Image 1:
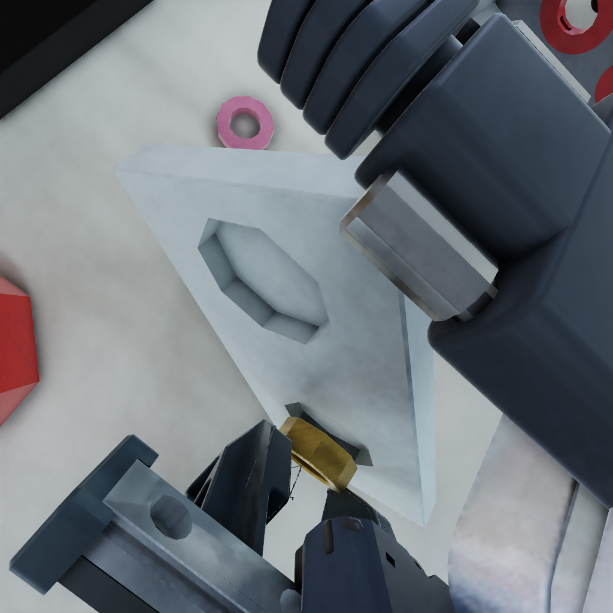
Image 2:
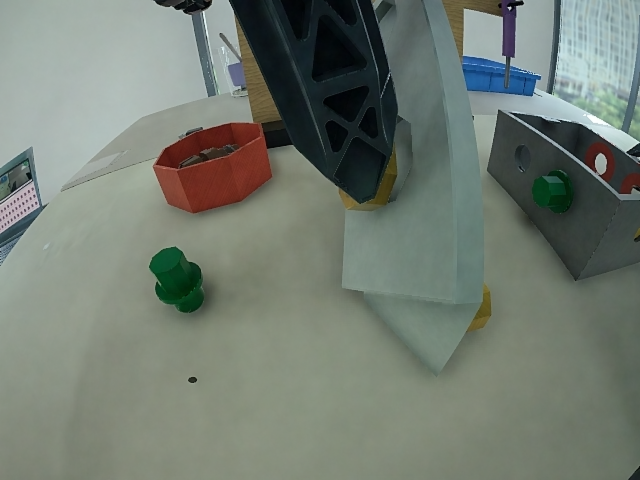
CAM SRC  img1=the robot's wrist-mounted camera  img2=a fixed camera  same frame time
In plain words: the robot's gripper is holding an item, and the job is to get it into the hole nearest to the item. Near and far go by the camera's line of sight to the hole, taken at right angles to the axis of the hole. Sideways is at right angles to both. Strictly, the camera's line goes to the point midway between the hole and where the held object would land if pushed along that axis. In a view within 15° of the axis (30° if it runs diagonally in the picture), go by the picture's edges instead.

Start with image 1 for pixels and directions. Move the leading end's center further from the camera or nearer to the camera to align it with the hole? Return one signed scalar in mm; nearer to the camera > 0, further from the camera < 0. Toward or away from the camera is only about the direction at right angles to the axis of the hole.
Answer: 4.5
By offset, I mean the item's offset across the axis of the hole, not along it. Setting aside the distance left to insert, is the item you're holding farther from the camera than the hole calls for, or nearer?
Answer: Farther
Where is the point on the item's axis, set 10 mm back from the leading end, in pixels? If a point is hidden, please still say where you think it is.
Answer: [305, 466]
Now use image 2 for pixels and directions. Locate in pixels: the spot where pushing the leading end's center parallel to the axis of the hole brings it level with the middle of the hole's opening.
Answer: [381, 172]
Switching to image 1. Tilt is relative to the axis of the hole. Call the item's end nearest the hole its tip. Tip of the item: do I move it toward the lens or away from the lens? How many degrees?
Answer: Away from the lens, 5°
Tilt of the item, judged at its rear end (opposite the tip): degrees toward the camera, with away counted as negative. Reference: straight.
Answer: -5°
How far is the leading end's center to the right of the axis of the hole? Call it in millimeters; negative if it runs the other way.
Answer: -0.3
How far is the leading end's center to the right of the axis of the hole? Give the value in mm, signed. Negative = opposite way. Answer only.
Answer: -0.3
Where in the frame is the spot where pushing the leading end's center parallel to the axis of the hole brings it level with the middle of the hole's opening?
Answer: [324, 437]
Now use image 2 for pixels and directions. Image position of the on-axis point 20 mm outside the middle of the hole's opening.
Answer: [331, 147]
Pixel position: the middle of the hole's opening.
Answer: [384, 159]
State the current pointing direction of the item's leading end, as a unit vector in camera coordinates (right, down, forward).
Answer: [0.96, 0.03, 0.27]
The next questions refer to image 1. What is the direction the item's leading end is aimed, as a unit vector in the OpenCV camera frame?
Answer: [0.58, -0.71, 0.41]
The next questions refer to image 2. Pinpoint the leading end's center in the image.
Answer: [377, 171]
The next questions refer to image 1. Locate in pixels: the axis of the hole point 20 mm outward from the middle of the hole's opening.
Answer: [294, 488]
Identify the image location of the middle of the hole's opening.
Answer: [327, 434]
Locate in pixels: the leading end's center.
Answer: [322, 441]
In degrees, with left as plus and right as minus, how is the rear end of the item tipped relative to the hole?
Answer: +2°
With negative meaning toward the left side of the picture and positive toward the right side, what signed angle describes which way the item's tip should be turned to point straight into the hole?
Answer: -2°
